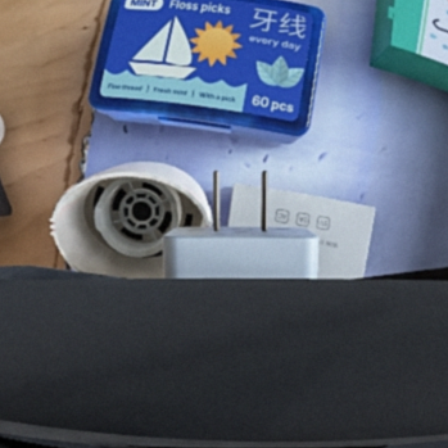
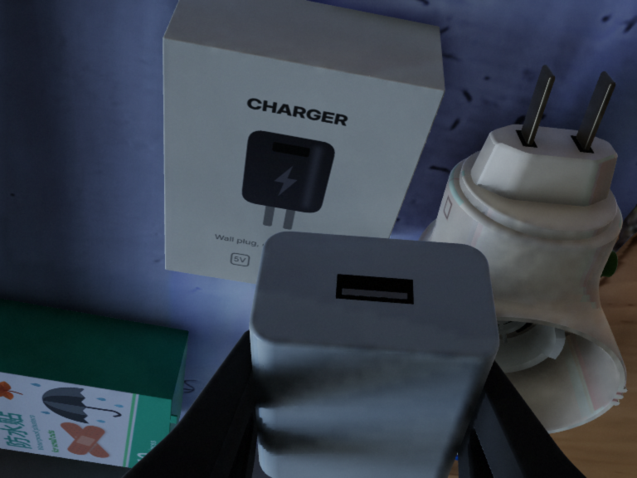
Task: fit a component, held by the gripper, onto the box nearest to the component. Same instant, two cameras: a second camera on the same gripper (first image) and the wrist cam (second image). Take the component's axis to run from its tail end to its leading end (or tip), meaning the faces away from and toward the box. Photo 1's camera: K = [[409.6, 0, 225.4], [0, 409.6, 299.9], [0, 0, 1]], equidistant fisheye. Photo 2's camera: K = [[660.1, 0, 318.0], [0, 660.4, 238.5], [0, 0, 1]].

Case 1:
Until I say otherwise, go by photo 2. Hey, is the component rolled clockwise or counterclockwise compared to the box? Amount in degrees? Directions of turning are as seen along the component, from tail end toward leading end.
counterclockwise, 8°
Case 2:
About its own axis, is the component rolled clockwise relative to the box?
no
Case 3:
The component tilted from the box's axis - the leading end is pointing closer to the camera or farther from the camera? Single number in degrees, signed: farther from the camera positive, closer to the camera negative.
3
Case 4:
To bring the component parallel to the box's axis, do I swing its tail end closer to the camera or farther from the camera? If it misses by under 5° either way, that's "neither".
neither
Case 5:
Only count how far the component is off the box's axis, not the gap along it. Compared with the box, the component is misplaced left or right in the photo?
Right
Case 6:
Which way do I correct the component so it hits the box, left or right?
left
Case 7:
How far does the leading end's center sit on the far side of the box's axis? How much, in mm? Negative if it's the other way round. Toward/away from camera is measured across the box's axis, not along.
0.6
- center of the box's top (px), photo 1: [291, 287]
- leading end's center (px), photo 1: [240, 304]
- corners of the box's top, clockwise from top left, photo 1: [233, 182], [376, 206], [340, 381], [207, 364]
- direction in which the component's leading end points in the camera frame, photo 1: [0.03, -0.27, 0.96]
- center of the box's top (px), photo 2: [282, 194]
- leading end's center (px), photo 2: [364, 318]
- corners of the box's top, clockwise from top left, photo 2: [161, 35], [447, 90], [365, 303], [163, 270]
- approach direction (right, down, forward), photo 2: [0.07, -0.75, 0.66]
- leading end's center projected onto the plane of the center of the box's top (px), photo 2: [368, 204]
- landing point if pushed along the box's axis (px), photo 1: [239, 284]
